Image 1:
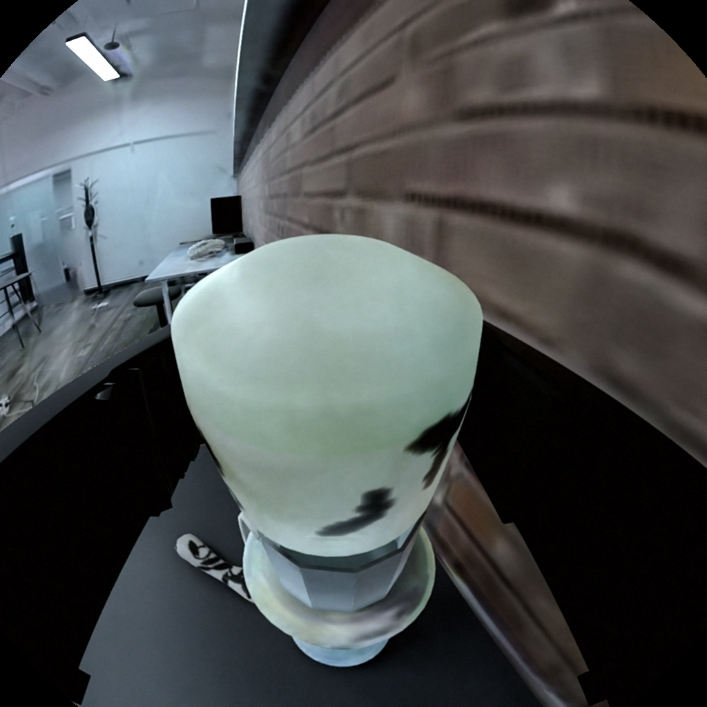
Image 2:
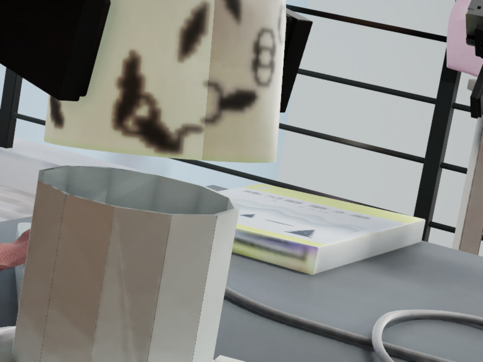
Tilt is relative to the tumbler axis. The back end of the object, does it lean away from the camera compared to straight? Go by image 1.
No
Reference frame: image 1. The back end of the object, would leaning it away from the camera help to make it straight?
Yes
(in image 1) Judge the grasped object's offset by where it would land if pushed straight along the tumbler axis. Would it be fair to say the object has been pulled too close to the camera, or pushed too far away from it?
pushed
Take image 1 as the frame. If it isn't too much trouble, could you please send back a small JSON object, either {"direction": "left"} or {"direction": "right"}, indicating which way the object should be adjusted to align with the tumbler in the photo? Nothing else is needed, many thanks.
{"direction": "right"}
